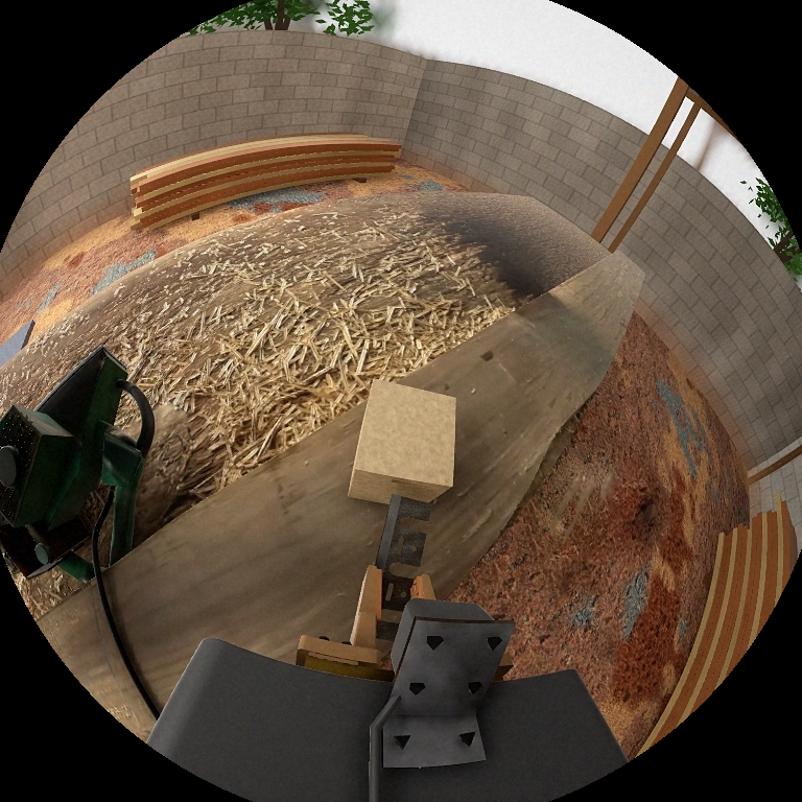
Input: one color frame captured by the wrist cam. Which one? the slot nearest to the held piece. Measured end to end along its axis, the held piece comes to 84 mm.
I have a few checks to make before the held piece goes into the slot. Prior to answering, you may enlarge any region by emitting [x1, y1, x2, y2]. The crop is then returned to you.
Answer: [300, 450, 510, 660]
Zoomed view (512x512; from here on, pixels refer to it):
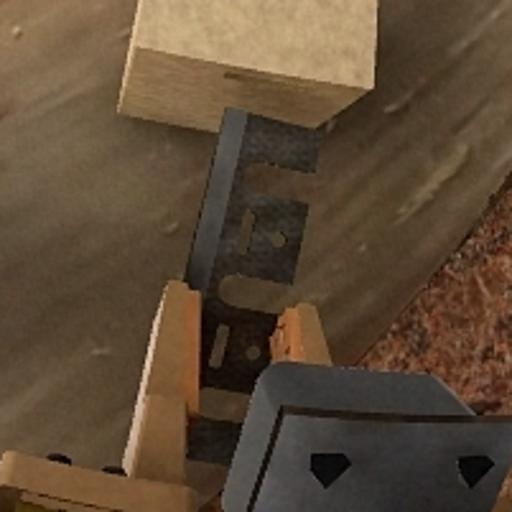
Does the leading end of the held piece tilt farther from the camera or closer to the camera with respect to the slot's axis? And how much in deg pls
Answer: Closer, 1°
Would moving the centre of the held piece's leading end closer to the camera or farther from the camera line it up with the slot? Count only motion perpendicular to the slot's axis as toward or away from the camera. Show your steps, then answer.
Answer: Leading end at [274, 119], slot at [278, 84]
Gap along the axis ≈ 8.0 mm
Pushed straight in, it lands at [277, 88]
Its miss has a component of 4.2 px farther from the camera
Scale that way ≈ 1.21 px/mm
Offset = 4.2 / 1.21 = 3.5 mm
Answer: Closer
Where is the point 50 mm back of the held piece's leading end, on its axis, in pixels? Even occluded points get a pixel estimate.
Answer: [228, 322]
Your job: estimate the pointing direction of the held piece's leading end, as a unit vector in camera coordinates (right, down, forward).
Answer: [0.21, -0.82, 0.53]
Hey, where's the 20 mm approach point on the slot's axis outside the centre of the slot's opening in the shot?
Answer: [269, 165]
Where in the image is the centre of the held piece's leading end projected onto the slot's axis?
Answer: [274, 116]
